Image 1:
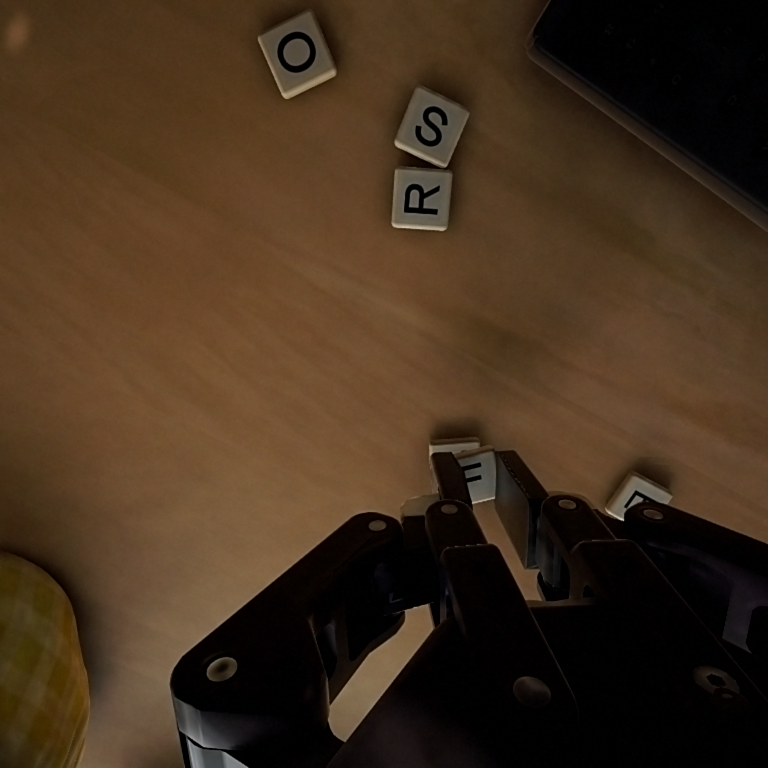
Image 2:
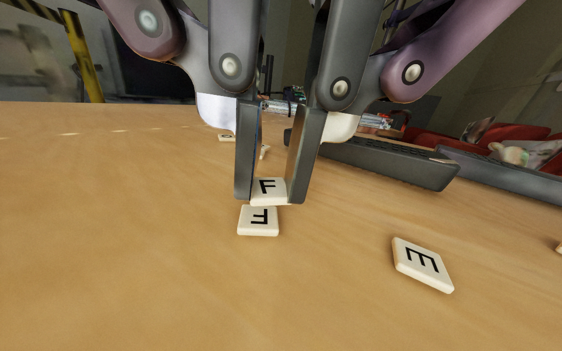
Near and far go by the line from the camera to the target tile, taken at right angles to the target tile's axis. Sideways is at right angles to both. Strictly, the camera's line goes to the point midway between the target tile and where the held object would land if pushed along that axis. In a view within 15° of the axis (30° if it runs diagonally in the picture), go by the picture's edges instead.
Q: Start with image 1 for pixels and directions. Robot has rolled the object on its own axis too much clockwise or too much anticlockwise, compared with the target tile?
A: anticlockwise

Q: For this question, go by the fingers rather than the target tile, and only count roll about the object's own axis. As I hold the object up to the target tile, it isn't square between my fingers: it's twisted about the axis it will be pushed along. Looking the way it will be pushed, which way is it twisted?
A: Counterclockwise

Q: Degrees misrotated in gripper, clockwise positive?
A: -13°

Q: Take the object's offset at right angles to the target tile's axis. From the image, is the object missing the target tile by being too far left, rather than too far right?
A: No

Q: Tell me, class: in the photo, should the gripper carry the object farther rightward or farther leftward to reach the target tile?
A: It should carry it farther leftward.

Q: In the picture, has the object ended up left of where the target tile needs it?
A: No
